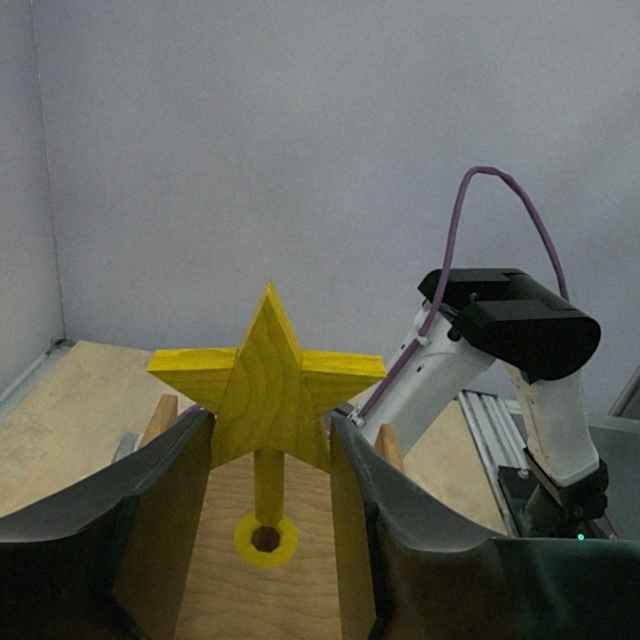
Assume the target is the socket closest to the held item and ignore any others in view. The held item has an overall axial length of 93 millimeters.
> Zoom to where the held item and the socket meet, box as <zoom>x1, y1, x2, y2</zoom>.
<zoom>210, 470, 340, 600</zoom>
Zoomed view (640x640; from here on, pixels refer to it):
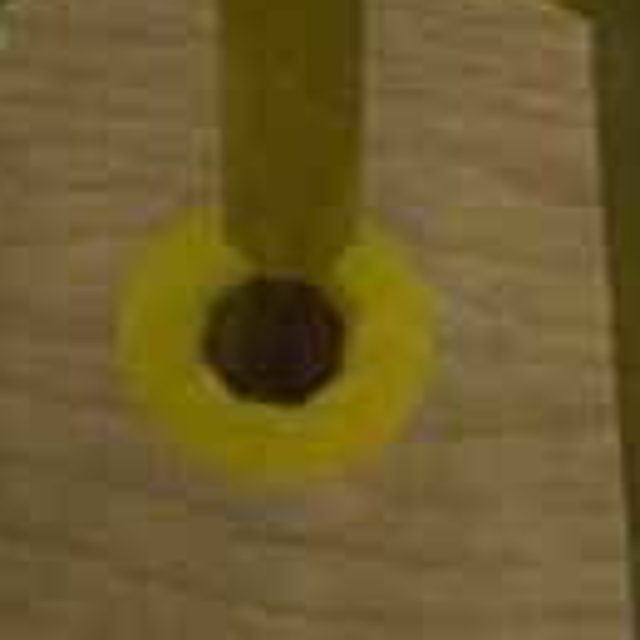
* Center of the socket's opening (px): (277, 330)
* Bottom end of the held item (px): (293, 236)
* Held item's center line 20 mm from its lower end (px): (292, 44)
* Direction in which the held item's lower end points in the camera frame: [-0.05, 0.88, 0.48]
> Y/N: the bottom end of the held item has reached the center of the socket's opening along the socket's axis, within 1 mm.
No
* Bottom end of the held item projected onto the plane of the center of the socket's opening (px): (275, 332)
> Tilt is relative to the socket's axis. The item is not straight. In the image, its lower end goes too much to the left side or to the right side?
right
